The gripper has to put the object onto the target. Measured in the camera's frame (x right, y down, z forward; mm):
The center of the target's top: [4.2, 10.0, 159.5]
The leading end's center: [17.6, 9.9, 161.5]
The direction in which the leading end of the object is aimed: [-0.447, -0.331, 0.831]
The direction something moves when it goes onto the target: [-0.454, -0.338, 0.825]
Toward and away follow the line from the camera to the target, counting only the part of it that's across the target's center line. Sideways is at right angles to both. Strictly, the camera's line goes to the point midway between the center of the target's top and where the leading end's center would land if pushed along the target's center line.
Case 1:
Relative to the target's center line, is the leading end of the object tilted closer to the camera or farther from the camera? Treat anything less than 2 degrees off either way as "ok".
ok
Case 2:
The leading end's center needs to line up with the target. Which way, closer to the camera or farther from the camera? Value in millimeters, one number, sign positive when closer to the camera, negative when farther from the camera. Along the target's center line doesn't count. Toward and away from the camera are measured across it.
10
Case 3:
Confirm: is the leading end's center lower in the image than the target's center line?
No
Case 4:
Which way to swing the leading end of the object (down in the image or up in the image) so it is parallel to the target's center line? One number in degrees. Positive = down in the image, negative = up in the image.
0
